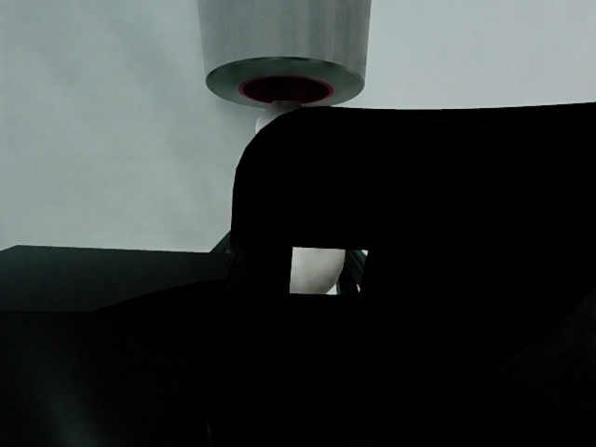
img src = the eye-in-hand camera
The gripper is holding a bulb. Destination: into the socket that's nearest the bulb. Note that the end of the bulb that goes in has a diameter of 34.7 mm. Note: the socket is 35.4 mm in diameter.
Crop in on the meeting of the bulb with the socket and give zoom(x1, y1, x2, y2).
zoom(190, 10, 380, 200)
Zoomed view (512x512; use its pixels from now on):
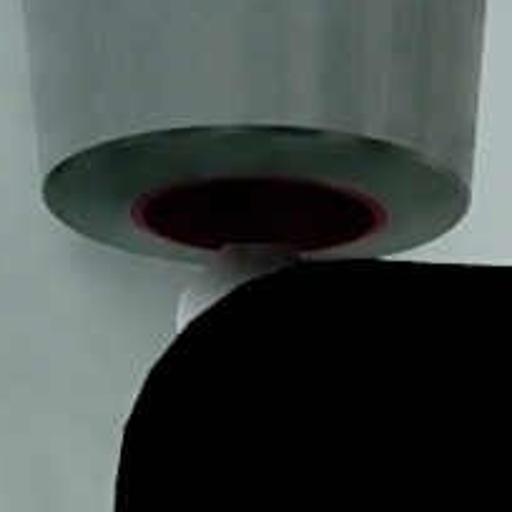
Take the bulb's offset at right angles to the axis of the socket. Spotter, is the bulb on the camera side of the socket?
Yes
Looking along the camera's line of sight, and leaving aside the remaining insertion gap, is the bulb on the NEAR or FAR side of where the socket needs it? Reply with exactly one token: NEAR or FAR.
NEAR
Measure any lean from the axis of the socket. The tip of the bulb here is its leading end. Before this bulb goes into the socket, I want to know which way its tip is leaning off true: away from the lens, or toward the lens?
Toward the lens
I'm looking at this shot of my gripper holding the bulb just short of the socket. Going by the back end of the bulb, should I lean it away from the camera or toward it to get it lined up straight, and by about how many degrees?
Toward the camera, 14°
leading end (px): [258, 243]
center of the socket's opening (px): [260, 223]
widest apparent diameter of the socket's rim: 234 px
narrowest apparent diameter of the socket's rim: 72 px
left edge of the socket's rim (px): [143, 221]
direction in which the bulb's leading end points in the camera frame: [0.01, -0.86, -0.51]
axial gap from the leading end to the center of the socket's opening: 3.6 mm
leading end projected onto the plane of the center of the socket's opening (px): [257, 215]
